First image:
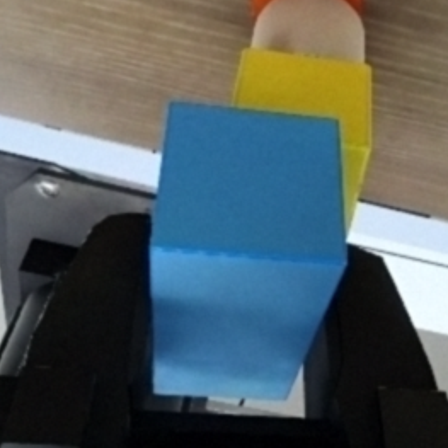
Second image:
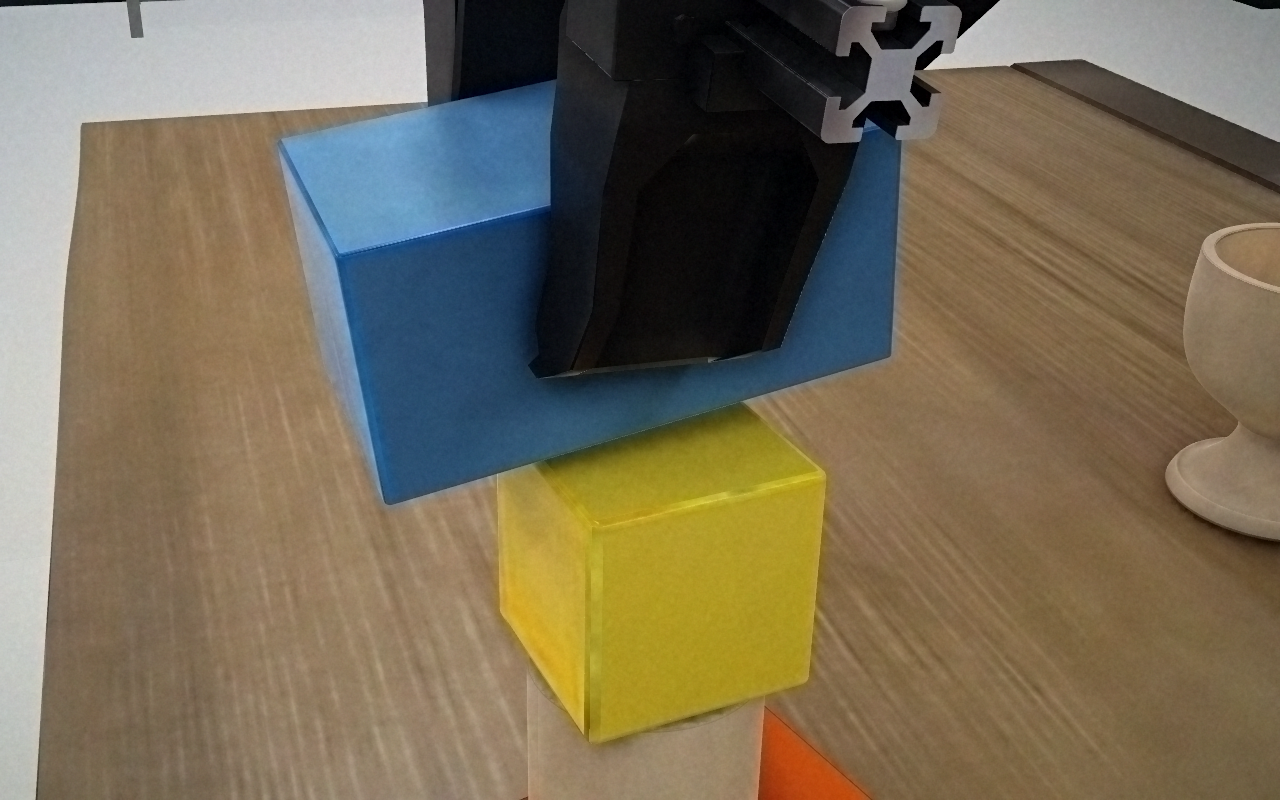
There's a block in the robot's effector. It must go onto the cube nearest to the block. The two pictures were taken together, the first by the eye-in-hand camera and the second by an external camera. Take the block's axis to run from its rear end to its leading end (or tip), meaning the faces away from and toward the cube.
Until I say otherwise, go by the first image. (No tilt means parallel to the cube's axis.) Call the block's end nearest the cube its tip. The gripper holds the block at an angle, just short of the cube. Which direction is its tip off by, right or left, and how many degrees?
Left, 6 degrees

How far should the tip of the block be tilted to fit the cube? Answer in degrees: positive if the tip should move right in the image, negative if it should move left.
+6°

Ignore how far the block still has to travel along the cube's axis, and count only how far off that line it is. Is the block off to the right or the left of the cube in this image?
The left

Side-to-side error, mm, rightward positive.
-10 mm

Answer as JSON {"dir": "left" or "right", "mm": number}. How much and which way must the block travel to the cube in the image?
{"dir": "right", "mm": 10}

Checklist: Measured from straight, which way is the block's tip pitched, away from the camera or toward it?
The tip is pitched 8° toward the camera.

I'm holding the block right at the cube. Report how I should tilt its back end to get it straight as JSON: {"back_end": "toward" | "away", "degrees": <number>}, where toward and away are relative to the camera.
{"back_end": "toward", "degrees": 8}

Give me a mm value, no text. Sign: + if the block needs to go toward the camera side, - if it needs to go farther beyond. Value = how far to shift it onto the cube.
2

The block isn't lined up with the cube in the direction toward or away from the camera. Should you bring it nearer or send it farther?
Nearer

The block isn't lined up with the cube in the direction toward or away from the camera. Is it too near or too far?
Too far

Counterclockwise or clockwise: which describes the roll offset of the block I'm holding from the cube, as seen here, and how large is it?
Clockwise, 4°.
